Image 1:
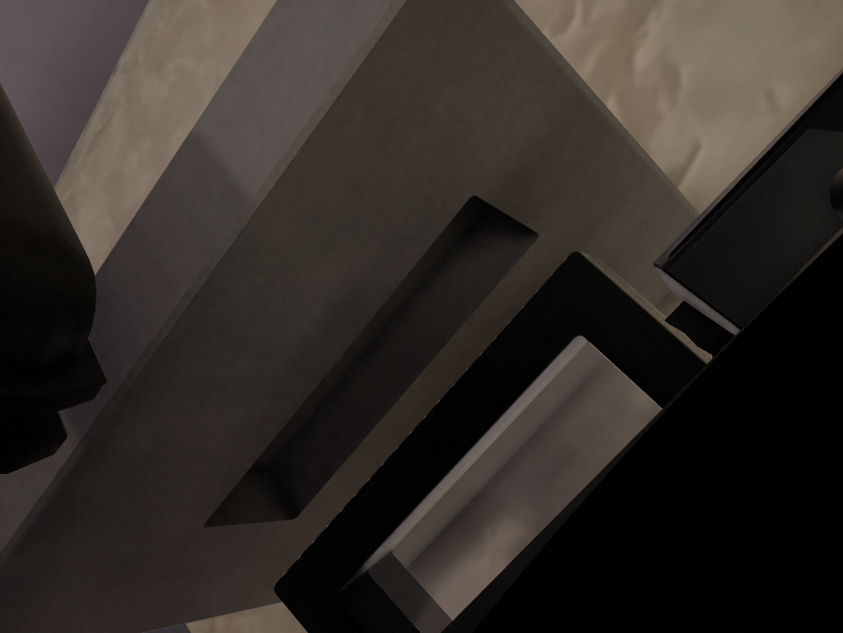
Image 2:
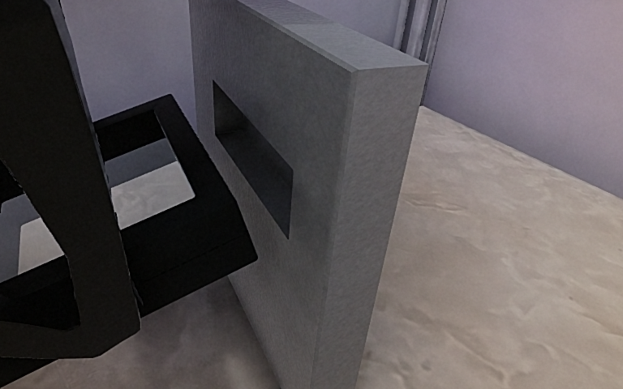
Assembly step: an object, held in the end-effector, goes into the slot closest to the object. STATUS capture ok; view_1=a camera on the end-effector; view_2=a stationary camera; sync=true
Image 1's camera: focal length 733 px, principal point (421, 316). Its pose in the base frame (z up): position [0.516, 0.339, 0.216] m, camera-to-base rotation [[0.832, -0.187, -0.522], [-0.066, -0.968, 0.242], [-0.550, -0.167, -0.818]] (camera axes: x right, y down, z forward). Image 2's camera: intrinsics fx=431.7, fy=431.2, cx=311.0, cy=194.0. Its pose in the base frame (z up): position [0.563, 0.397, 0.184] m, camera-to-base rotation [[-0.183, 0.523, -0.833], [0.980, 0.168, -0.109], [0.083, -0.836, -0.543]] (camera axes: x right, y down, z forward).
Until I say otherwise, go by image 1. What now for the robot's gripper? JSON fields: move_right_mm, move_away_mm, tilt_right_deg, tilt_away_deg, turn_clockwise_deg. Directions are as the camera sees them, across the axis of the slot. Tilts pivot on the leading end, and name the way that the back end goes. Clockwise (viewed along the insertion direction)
{"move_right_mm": -4.4, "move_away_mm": 0.4, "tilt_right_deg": -7, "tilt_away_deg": -15, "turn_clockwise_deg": -1}
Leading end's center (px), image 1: (434, 421)
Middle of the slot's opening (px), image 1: (370, 381)
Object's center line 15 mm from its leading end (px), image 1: (503, 492)
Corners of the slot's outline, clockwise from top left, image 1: (473, 193), (540, 234), (295, 519), (201, 527)
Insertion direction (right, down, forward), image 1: [-0.56, -0.66, 0.51]
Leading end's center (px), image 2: (209, 164)
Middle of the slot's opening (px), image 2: (245, 148)
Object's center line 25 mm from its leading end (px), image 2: (128, 198)
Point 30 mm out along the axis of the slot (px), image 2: (147, 162)
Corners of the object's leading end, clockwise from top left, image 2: (171, 92), (236, 199), (260, 260), (192, 143)
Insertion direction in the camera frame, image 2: [0.89, -0.18, 0.42]
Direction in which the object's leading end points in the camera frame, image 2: [0.88, -0.41, 0.24]
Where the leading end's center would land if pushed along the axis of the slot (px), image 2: (249, 158)
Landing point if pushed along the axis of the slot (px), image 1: (390, 364)
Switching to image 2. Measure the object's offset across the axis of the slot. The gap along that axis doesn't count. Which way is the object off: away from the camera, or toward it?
toward
